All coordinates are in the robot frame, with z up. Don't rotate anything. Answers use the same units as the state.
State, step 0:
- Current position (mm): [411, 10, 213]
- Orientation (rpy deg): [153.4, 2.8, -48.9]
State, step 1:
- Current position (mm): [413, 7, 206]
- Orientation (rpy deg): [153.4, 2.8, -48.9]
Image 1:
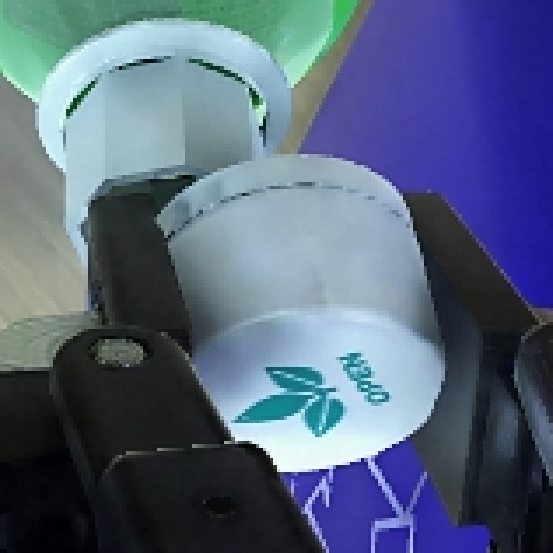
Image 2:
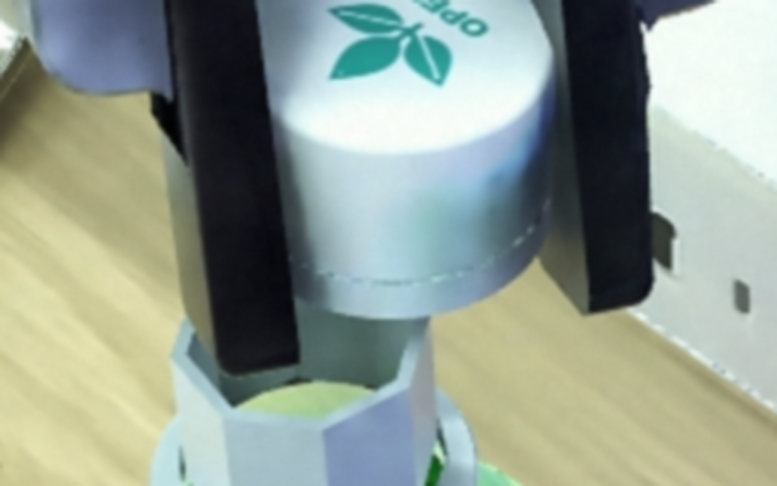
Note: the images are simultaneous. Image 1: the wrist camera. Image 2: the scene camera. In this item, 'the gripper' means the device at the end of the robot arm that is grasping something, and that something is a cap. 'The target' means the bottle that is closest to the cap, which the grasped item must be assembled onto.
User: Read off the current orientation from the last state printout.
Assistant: [153.4, 2.8, -48.9]

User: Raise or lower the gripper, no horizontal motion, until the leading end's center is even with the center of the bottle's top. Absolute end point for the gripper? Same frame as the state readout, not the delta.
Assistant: [413, 7, 199]

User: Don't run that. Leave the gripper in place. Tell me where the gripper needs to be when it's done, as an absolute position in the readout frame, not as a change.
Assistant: [413, 7, 206]
